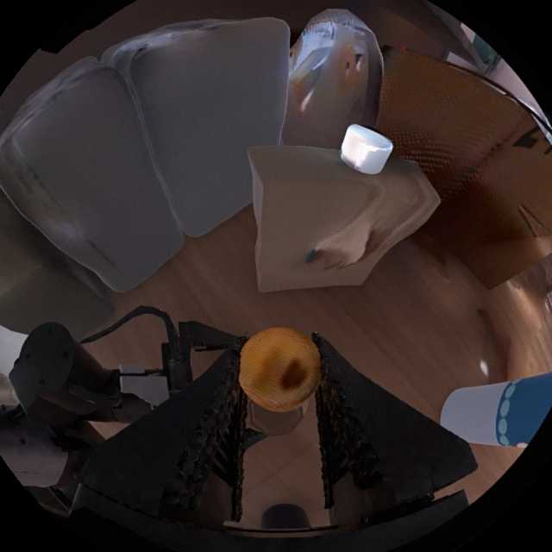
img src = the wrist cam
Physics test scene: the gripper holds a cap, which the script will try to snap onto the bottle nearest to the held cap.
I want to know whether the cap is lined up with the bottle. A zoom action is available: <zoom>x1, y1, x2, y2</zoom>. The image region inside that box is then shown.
<zoom>190, 280, 370, 460</zoom>
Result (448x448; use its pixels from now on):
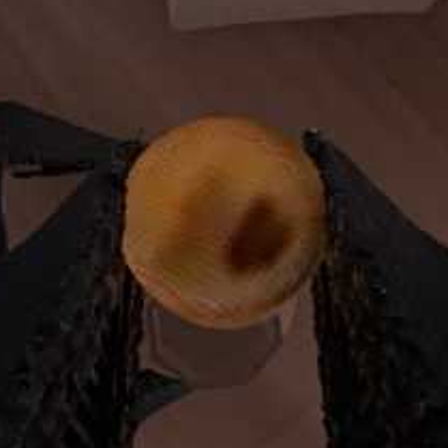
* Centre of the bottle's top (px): [214, 327]
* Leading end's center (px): [226, 240]
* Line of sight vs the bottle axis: 11°
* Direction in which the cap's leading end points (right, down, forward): [0.04, 0.62, 0.79]
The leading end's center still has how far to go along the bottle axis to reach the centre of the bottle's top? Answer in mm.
Hard to tell from nearly end-on: about 1 to 13 mm. A side view would help.
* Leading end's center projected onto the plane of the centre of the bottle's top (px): [222, 239]
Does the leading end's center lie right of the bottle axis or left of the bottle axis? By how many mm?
Right, 1.6 mm
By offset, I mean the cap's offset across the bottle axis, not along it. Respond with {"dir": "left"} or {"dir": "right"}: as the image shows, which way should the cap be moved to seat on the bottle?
{"dir": "left"}
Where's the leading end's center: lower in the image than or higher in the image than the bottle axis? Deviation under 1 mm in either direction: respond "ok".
Higher
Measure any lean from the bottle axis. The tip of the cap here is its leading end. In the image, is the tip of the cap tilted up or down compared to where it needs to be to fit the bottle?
down
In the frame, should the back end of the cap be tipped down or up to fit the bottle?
down
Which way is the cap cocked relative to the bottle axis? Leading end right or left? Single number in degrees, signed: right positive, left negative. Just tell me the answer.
6
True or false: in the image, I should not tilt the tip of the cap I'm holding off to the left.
False
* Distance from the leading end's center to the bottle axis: 17.3 mm
